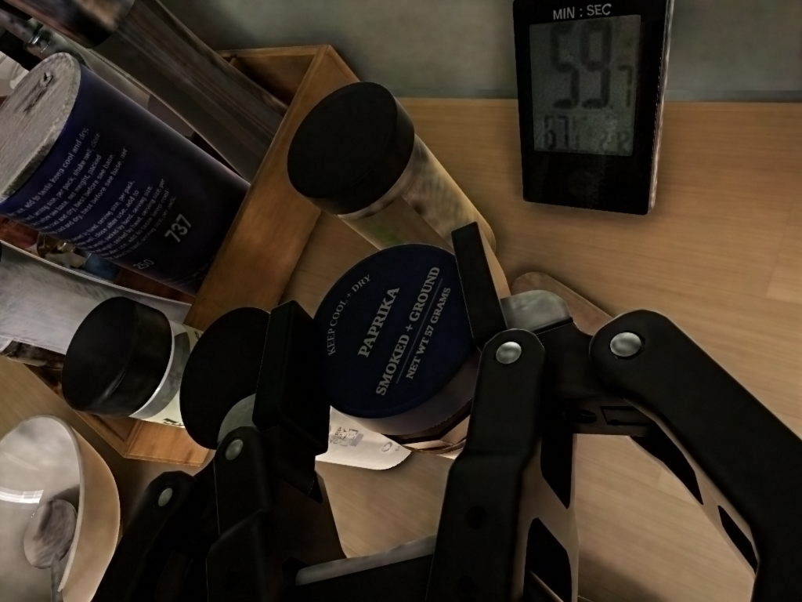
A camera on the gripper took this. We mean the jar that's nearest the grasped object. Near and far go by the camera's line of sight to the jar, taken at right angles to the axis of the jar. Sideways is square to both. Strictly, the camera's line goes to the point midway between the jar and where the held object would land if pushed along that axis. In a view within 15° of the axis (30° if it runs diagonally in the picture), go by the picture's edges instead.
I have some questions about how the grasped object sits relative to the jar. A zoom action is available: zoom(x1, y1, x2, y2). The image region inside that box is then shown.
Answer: zoom(230, 200, 570, 540)
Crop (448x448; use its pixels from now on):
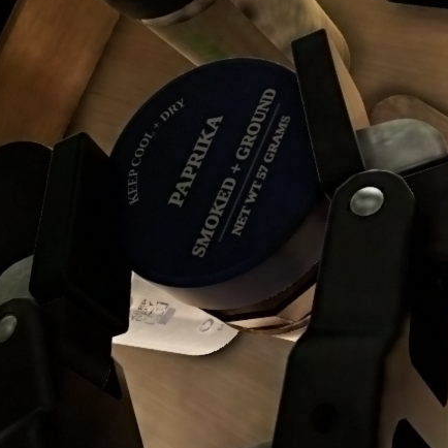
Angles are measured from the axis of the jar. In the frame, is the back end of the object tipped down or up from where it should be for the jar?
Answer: up
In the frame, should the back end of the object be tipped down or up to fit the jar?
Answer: down
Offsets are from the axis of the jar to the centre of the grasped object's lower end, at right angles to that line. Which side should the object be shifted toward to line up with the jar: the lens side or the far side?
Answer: the lens side
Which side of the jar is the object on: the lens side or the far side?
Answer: the far side
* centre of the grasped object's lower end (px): (235, 190)
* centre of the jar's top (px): (244, 216)
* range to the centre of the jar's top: 14.7 cm
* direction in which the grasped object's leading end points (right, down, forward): [0.44, 0.48, 0.76]
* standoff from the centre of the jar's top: 6 mm
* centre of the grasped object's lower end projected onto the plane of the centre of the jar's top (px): (248, 198)
